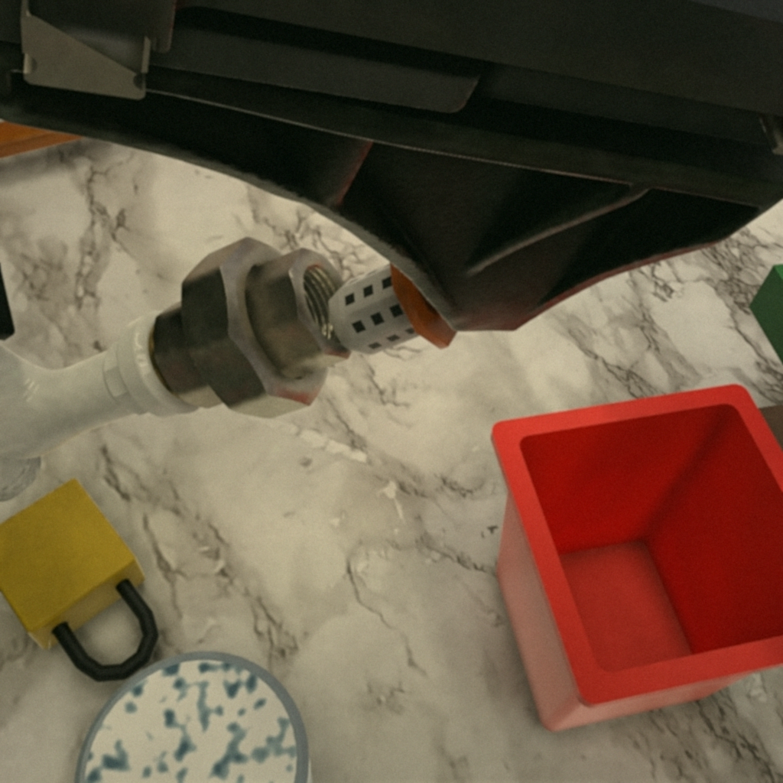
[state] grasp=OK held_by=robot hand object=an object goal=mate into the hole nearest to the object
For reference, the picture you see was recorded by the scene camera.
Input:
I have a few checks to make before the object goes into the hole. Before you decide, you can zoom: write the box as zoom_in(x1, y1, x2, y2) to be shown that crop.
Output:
zoom_in(270, 250, 450, 430)
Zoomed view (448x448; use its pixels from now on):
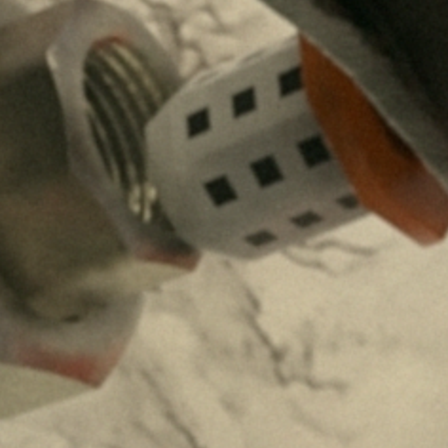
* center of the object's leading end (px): (190, 183)
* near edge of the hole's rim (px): (100, 147)
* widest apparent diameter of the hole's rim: 207 px
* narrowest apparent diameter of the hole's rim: 92 px
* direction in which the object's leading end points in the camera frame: [-0.83, 0.31, 0.46]
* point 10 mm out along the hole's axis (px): (237, 95)
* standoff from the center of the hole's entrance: 0 mm
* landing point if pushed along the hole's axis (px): (186, 185)
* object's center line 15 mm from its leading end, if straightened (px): (327, 132)

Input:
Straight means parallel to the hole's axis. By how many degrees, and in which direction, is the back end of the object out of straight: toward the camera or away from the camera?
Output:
2°, toward the camera

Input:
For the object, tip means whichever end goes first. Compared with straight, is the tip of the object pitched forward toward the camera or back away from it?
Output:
The tip is pitched back away from the camera.

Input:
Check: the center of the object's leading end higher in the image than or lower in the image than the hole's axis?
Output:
lower

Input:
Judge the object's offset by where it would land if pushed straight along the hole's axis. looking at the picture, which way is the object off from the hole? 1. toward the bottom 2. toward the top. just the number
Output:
1

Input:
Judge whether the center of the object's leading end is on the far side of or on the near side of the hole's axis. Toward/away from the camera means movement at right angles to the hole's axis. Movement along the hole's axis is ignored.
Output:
far side

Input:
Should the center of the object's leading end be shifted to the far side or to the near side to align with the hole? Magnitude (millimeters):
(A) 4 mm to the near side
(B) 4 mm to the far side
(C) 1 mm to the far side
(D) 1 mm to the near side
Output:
A

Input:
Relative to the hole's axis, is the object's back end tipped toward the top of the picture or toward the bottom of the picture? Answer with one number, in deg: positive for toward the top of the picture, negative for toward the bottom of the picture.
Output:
3

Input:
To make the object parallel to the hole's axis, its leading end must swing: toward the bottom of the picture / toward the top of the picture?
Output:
up
